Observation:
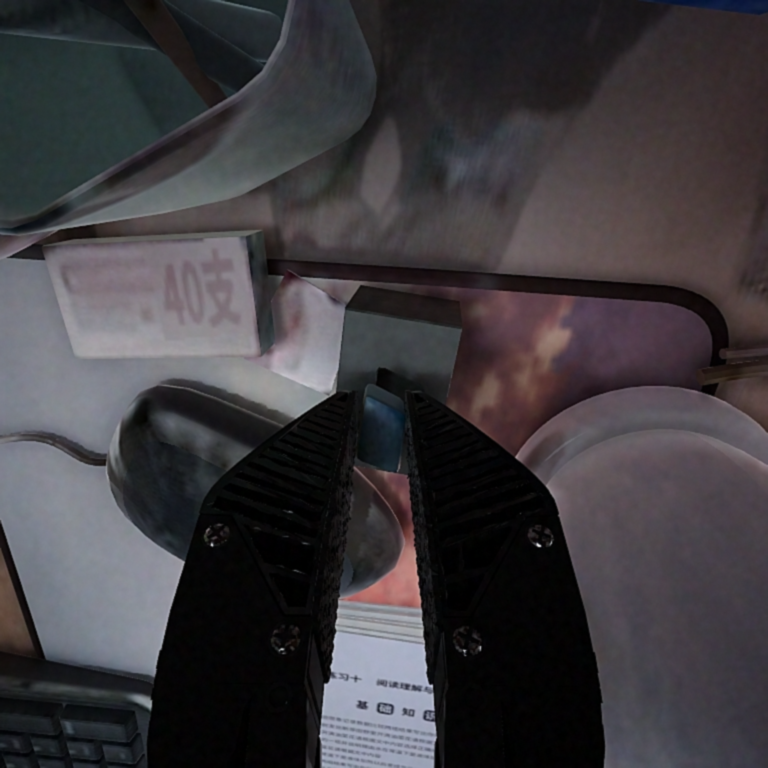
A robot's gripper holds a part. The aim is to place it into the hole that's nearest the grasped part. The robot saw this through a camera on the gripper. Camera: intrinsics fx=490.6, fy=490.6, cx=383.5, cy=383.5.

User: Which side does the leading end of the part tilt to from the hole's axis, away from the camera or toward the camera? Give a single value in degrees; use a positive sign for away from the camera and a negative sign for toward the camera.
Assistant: 12
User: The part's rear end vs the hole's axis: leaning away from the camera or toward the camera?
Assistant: toward
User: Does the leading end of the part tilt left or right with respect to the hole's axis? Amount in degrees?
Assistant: left, 4°
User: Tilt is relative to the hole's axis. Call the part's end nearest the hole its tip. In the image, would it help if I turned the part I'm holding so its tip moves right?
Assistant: Yes
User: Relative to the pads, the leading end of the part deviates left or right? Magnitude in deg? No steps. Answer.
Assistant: 0°
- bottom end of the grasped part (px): (382, 418)
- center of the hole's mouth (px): (397, 407)
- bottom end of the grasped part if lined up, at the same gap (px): (395, 419)
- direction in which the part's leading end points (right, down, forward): [0.01, -0.23, 0.97]
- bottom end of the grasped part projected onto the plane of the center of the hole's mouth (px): (385, 406)
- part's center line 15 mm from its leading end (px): (381, 435)
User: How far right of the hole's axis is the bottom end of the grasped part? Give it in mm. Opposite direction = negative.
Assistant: -3.8
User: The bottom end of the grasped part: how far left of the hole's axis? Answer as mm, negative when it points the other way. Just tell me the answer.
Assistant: 3.8
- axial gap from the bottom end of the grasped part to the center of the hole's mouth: 7.8 mm
